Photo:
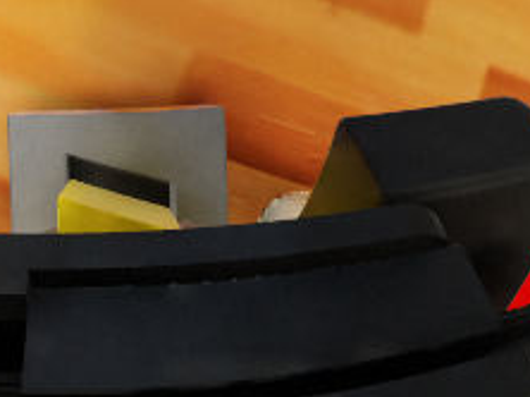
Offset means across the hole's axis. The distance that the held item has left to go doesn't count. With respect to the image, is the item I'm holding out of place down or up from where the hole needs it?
down
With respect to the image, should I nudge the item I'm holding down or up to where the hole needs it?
up
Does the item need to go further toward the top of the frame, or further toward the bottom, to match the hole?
Further toward the top
